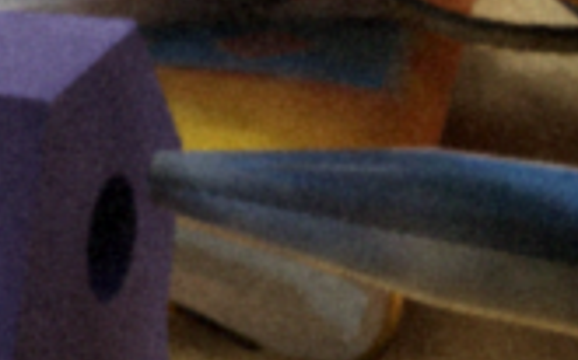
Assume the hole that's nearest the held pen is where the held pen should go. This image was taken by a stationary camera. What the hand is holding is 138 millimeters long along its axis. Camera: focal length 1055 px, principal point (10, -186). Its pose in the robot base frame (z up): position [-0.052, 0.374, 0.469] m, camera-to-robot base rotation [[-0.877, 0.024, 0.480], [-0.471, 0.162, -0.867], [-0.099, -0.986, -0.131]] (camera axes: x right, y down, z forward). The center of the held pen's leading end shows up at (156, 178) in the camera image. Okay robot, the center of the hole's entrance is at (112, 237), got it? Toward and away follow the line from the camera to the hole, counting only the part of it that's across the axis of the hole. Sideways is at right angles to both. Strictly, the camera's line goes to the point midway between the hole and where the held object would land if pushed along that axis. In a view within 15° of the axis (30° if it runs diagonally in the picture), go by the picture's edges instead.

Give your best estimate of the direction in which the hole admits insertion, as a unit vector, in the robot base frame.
[1.00, 0.00, 0.00]

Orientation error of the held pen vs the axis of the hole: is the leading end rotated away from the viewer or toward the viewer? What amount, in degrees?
Toward, 1 degree

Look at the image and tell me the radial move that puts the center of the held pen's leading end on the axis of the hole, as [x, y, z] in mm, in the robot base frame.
[0.0, 3.4, -3.4]

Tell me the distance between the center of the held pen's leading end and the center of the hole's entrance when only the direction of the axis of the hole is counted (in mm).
2.5 mm

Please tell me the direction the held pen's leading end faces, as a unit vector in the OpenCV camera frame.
[-0.88, 0.01, 0.47]

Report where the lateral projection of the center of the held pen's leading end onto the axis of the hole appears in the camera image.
(144, 243)

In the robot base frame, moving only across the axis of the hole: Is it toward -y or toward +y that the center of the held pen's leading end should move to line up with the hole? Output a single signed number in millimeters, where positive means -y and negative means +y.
-3.4

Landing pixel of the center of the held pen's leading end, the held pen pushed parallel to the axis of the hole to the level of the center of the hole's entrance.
(126, 173)

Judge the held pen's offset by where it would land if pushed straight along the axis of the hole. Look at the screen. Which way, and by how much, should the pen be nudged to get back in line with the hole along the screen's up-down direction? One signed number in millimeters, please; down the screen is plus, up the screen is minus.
+4.7 mm
